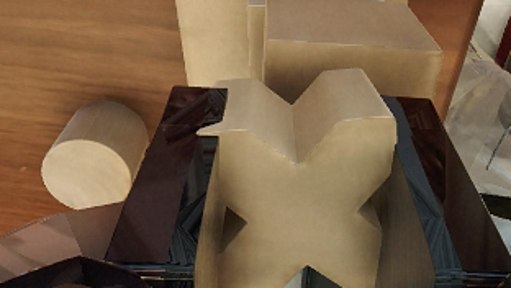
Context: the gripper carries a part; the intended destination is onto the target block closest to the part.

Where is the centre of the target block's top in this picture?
(346, 125)
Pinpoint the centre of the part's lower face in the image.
(295, 145)
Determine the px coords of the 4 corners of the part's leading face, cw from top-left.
(212, 80), (364, 66), (370, 203), (232, 217)
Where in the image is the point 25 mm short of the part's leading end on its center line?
(302, 217)
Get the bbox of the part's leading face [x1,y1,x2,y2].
[212, 66, 370, 217]
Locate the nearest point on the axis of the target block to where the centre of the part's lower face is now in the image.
(350, 140)
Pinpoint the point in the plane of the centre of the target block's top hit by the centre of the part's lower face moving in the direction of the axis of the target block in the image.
(294, 129)
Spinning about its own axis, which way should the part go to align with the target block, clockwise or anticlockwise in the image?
It should go clockwise.
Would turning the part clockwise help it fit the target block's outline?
Yes.
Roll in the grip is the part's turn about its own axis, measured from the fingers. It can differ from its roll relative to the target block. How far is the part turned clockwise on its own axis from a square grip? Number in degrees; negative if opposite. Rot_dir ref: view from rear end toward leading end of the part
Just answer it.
-9
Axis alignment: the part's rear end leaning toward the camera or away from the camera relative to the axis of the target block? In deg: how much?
toward, 9°
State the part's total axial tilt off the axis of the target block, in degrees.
9°
